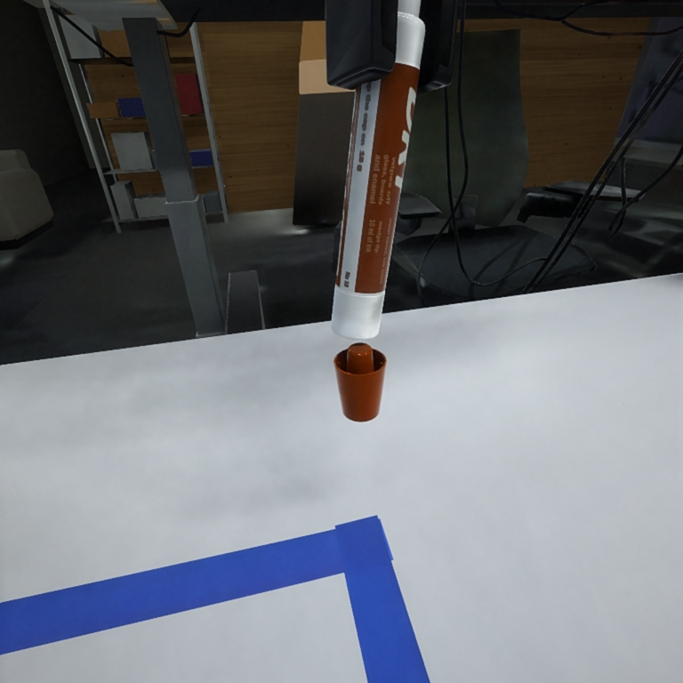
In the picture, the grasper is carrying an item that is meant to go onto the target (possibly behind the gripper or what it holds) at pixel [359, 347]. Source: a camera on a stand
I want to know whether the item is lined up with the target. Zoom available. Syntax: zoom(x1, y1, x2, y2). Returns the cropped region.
zoom(260, 240, 410, 390)
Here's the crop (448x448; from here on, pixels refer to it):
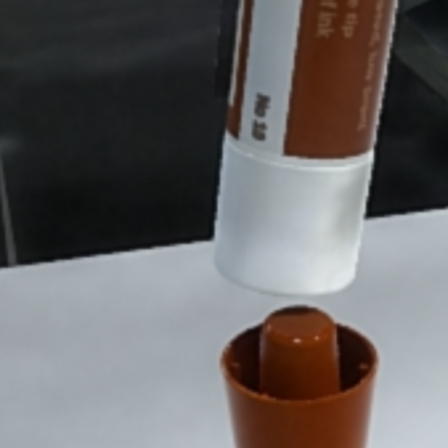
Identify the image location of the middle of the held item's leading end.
[283, 267]
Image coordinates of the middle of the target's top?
[298, 321]
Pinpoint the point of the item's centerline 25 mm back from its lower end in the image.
[308, 70]
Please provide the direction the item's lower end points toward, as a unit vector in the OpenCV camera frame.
[-0.10, 0.89, 0.43]
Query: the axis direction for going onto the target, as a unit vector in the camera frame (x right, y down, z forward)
[0.04, 0.86, 0.50]
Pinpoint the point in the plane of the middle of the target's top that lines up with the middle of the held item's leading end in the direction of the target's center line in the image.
[283, 285]
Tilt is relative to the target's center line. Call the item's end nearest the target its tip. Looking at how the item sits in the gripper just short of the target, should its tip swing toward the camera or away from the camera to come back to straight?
Its tip should swing 5° away from the camera.
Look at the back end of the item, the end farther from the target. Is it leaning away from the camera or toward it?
Away
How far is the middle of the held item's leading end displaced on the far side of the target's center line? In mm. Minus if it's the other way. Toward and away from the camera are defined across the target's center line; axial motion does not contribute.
9
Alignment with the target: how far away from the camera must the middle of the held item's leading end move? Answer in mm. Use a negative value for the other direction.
-9
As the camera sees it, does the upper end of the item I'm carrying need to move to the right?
No
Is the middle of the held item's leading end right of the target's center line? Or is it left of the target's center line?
Left
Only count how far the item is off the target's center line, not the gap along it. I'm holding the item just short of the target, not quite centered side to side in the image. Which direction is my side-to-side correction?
Rightward.
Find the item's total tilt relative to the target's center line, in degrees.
9°
